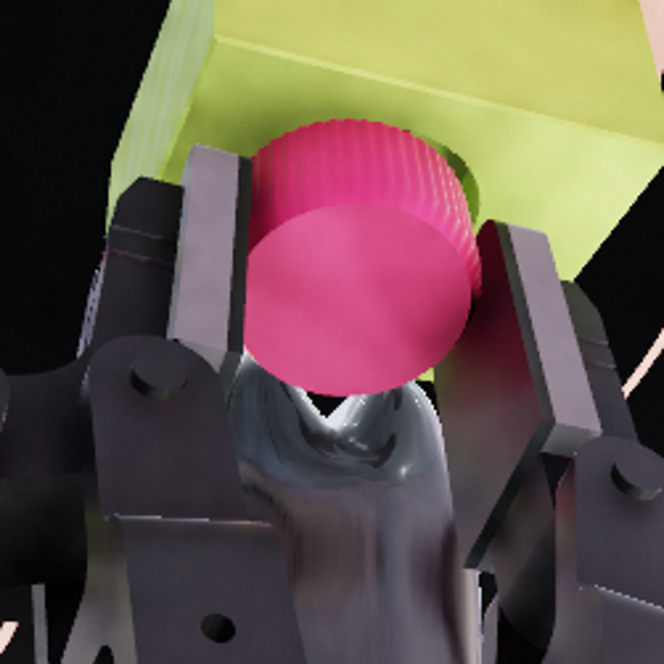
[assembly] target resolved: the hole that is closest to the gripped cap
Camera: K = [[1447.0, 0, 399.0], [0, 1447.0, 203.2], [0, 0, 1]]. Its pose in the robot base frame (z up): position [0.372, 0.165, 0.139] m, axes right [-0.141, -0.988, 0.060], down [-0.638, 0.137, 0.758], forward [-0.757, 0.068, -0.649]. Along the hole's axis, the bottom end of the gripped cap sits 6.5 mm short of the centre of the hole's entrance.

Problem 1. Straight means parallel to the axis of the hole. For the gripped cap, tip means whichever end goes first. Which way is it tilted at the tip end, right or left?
left

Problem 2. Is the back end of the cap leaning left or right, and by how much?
Right, 2°

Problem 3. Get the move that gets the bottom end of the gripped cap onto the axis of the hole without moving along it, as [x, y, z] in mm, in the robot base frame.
[-4.9, -0.9, 0.0]

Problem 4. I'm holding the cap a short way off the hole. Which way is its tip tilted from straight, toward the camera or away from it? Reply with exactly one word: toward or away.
away

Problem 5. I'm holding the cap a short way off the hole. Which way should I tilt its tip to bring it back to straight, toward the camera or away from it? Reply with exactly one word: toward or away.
toward

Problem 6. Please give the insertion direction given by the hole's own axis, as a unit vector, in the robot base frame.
[0.00, 0.00, -1.00]

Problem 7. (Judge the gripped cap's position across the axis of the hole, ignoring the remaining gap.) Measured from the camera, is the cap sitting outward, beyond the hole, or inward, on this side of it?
Inward

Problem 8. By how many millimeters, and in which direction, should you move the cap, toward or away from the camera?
4.7 mm away from the camera

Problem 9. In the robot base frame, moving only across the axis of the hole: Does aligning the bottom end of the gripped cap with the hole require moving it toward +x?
No
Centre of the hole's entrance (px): (356, 210)
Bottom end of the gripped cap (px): (344, 226)
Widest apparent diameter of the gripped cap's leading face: 248 px
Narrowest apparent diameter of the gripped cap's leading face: 206 px
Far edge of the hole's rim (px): (360, 285)
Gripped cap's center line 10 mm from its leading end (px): (349, 273)
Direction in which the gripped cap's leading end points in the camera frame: [-0.09, -0.54, 0.84]
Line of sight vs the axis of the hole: 50 degrees
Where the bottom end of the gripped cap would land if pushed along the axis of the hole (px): (343, 186)
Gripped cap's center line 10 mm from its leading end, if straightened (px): (347, 291)
